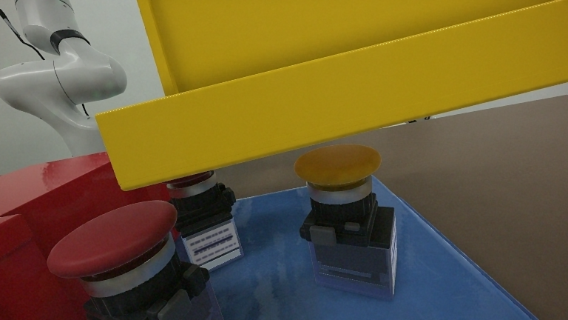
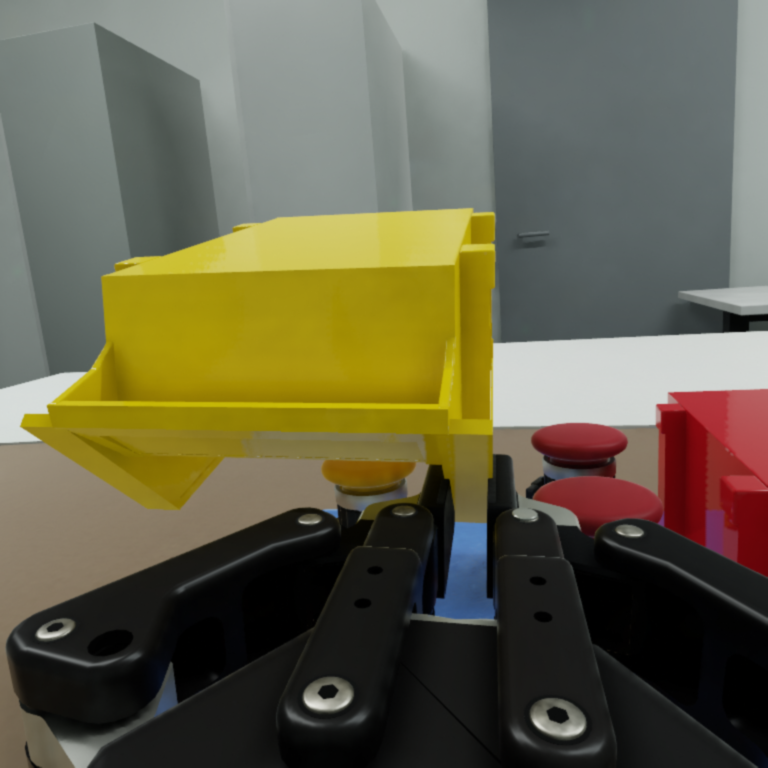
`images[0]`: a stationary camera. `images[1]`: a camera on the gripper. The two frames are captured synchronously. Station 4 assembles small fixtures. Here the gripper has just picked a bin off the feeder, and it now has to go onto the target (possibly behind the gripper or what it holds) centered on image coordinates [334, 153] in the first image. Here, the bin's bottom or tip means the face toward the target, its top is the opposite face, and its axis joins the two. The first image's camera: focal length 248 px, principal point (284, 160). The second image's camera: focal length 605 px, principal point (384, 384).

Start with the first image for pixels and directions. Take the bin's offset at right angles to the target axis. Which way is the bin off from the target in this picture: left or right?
right
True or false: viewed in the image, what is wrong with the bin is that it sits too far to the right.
True
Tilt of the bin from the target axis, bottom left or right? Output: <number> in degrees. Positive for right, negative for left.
5
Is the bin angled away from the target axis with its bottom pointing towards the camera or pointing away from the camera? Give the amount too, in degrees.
8° towards
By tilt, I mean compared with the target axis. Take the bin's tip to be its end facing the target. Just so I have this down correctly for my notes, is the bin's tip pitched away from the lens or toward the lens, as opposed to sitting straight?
Toward
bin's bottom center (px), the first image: (336, 120)
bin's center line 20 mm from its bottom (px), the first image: (327, 74)
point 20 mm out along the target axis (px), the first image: (329, 111)
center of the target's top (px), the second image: (367, 455)
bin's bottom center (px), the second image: (357, 420)
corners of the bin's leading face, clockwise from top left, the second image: (285, 364), (493, 363), (492, 526), (145, 510)
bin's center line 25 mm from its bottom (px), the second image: (353, 363)
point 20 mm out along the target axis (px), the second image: (363, 409)
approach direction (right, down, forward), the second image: [0.08, 0.98, 0.19]
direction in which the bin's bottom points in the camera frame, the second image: [0.06, 0.93, 0.36]
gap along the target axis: 15.4 mm
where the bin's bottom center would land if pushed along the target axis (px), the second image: (361, 456)
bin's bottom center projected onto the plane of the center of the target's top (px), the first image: (340, 152)
